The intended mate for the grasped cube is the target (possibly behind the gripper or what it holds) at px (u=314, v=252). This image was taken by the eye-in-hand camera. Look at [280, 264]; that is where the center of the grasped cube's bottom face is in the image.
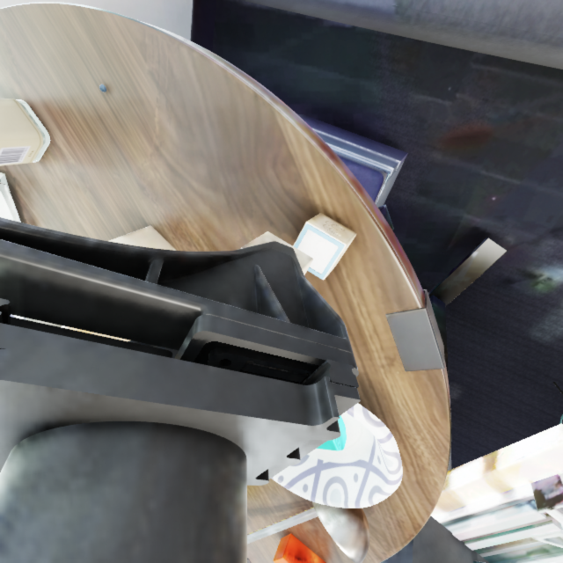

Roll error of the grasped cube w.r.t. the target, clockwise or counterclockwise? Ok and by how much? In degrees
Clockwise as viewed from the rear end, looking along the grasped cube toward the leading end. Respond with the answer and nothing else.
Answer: 1 deg counterclockwise
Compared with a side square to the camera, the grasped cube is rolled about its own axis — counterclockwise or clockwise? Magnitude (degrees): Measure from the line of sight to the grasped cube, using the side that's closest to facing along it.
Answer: 16 deg counterclockwise
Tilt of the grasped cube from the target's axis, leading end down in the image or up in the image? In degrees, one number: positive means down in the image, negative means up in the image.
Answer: -1
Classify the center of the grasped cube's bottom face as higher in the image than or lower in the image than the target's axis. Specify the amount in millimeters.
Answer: 0.5 mm higher
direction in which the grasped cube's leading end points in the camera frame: [0.39, -0.44, 0.81]
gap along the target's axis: 26.9 mm
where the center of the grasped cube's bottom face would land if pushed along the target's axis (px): [297, 249]
